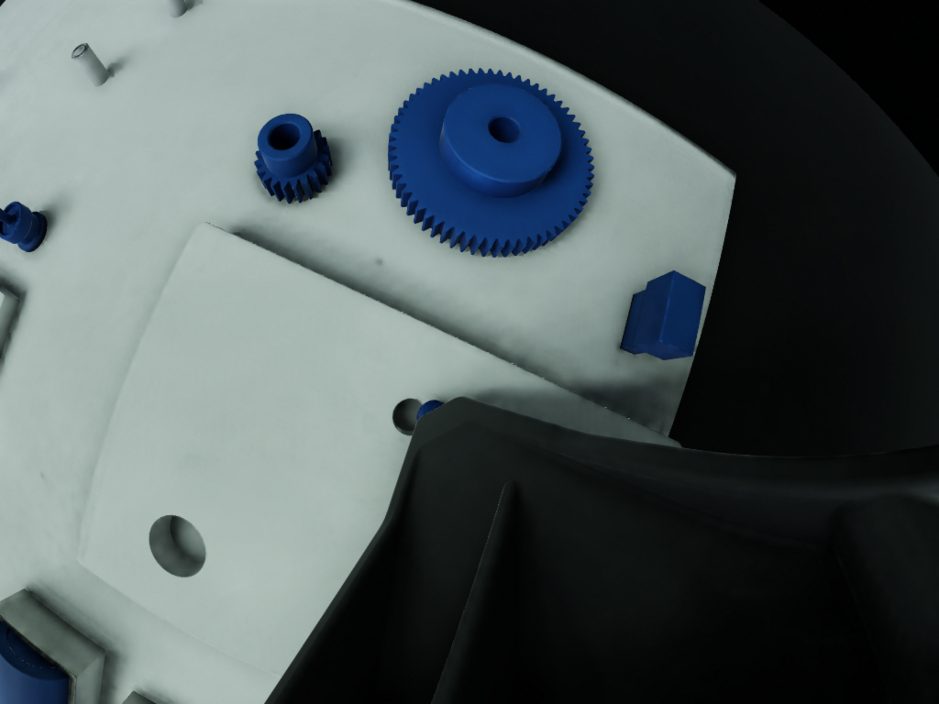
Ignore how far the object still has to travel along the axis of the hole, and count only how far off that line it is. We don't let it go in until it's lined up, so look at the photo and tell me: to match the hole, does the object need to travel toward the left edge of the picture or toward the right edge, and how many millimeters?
Toward the left edge, 4.5 mm
